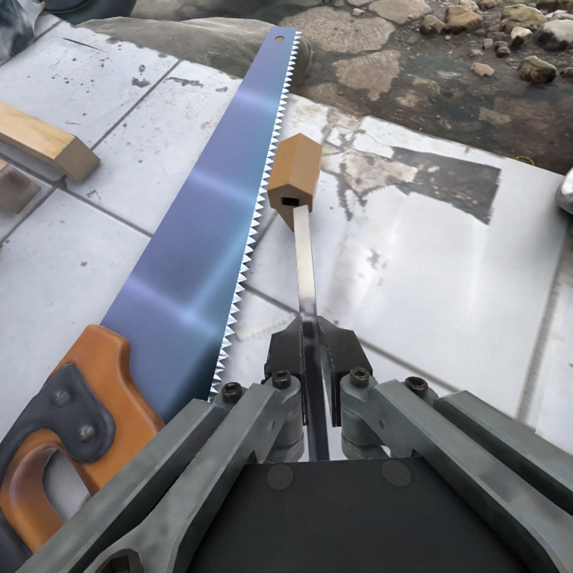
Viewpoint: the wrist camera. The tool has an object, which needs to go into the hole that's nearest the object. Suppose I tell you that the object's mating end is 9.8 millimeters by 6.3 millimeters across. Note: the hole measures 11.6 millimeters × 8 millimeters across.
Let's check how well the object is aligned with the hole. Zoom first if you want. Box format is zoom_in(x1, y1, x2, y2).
zoom_in(260, 160, 360, 260)
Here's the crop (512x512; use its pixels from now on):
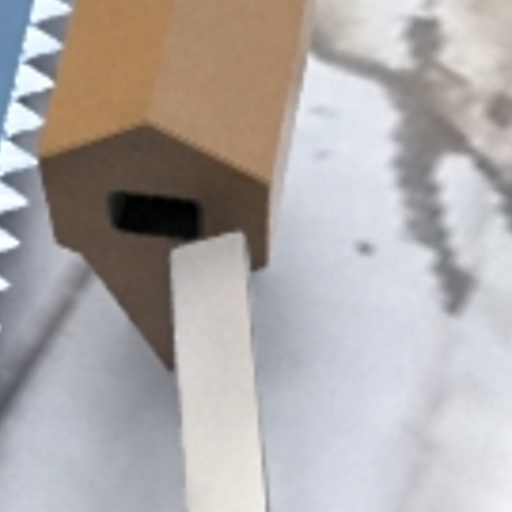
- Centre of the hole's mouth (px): (155, 216)
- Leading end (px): (209, 252)
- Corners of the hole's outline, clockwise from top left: (109, 190), (198, 200), (200, 240), (114, 230)
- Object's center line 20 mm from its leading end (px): (219, 385)
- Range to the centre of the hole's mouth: 17.7 cm
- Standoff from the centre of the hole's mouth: 5.0 mm
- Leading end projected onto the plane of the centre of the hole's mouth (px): (216, 220)
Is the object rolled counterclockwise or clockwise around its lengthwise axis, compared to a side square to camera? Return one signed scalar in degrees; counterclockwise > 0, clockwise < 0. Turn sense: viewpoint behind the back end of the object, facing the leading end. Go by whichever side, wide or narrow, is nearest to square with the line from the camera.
6
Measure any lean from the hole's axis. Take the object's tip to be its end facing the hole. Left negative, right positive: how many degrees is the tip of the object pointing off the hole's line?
-13°
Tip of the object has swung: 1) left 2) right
1
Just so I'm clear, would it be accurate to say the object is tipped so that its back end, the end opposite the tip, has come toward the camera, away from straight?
Yes
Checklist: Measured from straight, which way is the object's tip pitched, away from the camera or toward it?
The tip is pitched 6° away from the camera.
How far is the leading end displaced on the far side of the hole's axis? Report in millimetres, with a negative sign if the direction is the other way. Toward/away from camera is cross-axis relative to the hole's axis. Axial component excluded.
-2.0
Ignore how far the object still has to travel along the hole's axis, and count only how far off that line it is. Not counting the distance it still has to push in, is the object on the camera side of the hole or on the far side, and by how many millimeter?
On the camera side, 2.0 mm.
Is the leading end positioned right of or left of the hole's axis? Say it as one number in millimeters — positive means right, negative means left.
7.8
